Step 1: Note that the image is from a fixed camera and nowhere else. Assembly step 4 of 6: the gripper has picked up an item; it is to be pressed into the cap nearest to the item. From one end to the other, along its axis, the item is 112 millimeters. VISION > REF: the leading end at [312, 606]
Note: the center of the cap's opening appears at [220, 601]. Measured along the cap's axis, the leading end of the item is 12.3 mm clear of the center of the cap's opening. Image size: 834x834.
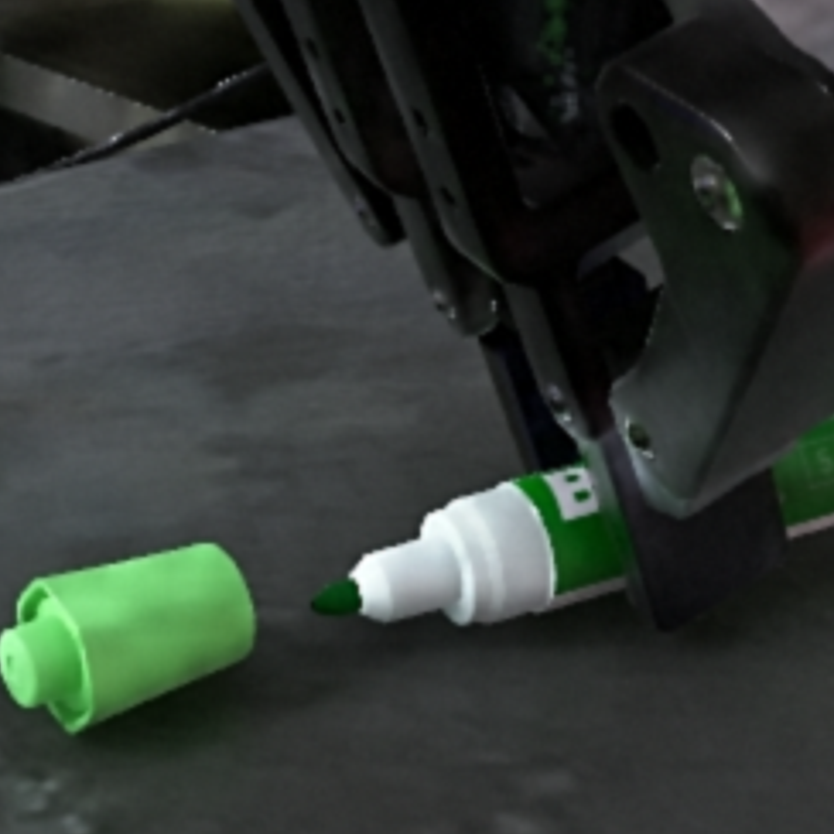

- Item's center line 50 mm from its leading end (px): [647, 511]
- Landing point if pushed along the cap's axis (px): [232, 634]
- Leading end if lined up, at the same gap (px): [301, 575]
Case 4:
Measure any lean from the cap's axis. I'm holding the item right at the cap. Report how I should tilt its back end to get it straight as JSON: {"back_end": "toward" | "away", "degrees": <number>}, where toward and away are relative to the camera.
{"back_end": "away", "degrees": 14.1}
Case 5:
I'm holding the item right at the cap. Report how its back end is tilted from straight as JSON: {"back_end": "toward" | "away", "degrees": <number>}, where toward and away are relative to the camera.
{"back_end": "toward", "degrees": 14.1}
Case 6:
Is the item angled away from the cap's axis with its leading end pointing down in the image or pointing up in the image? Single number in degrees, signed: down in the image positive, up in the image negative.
-3.0
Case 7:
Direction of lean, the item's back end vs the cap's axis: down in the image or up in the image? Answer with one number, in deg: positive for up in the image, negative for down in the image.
-3.0
